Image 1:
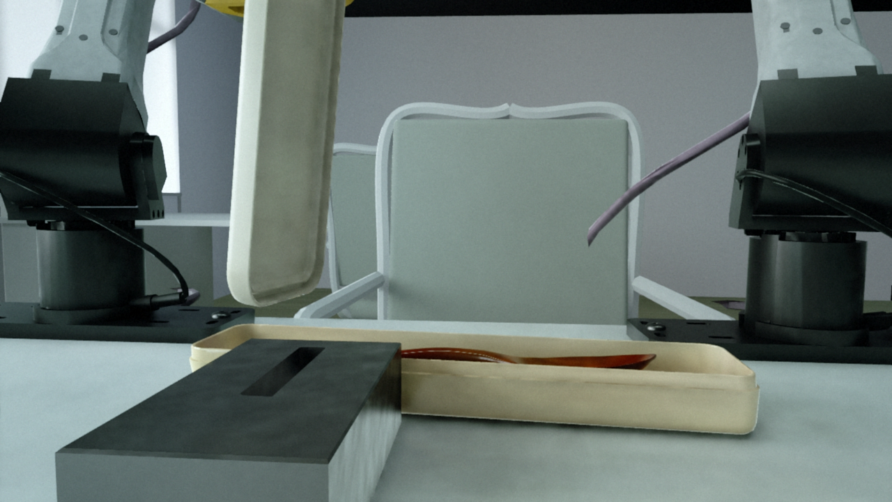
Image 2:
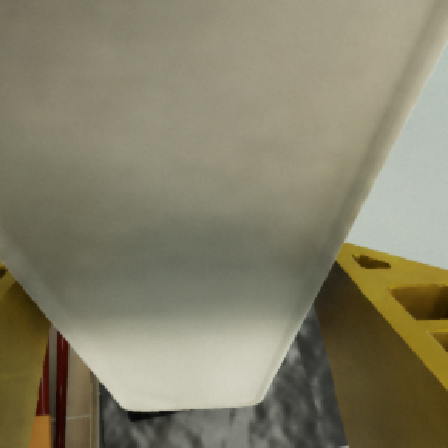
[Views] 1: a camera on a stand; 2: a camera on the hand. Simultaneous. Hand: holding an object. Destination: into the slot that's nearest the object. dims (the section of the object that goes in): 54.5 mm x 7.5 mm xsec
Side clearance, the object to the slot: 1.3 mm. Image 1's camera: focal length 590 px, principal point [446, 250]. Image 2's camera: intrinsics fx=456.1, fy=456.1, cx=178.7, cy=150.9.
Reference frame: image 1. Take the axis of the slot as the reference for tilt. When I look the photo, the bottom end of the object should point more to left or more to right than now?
right

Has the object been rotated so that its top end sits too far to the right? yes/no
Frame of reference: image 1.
yes

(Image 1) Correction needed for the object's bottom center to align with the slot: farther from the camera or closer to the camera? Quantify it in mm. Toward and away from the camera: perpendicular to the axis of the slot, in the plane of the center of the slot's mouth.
0.9 mm closer

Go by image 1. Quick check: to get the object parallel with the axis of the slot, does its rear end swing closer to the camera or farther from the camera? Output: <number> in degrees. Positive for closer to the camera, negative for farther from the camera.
-1

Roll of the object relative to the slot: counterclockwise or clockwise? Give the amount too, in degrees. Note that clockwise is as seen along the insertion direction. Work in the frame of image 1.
7 degrees clockwise

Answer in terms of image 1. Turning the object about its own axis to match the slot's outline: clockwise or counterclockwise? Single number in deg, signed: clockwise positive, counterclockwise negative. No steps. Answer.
-7

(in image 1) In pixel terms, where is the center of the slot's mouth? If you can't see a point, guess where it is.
[288, 368]

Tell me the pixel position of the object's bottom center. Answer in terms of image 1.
[279, 298]

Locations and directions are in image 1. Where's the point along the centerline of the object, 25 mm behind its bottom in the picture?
[284, 222]

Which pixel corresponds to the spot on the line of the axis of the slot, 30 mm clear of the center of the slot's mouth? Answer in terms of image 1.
[287, 278]

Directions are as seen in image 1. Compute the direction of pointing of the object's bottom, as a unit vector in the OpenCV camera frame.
[-0.10, 0.99, 0.08]

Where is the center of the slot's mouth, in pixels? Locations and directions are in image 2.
[190, 397]

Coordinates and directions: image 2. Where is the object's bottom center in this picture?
[191, 399]

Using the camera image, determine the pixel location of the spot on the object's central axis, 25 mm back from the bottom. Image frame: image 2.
[189, 386]

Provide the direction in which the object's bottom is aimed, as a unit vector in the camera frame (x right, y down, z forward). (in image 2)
[0.05, 0.62, 0.79]

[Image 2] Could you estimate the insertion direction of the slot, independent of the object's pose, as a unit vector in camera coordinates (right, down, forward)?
[0.03, 0.55, 0.84]

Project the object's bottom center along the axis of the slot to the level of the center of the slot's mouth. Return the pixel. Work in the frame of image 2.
[191, 404]

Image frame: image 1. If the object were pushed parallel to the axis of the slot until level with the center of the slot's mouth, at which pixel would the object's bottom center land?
[280, 367]
